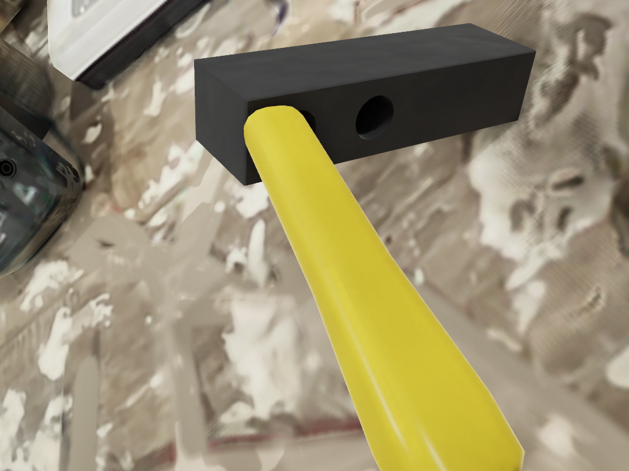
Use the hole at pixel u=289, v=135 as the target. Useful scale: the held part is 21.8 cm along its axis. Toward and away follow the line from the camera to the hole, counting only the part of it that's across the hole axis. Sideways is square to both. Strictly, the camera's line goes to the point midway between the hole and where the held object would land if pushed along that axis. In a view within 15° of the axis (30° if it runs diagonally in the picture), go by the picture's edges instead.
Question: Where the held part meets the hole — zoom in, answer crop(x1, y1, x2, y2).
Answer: crop(90, 0, 480, 390)
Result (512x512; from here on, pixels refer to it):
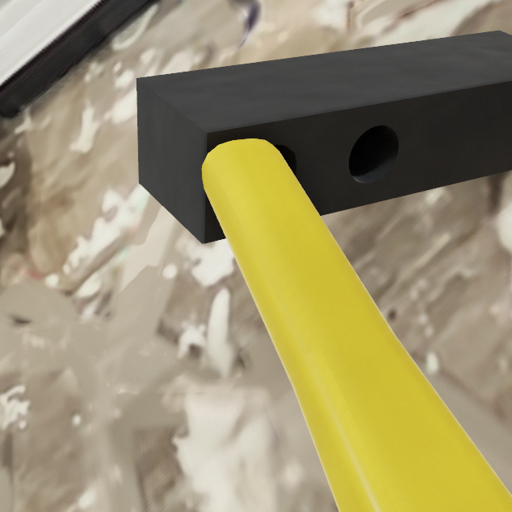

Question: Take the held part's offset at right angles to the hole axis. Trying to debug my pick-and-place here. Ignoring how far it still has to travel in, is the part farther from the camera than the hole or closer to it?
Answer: Closer

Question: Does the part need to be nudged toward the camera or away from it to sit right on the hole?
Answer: Away from it
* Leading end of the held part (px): (238, 162)
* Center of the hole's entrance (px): (261, 178)
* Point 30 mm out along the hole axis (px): (348, 245)
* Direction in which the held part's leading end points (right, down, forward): [-0.37, -0.74, 0.57]
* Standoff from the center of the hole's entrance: 8.2 mm
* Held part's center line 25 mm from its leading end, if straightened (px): (313, 222)
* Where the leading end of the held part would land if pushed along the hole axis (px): (216, 145)
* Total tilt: 18 degrees
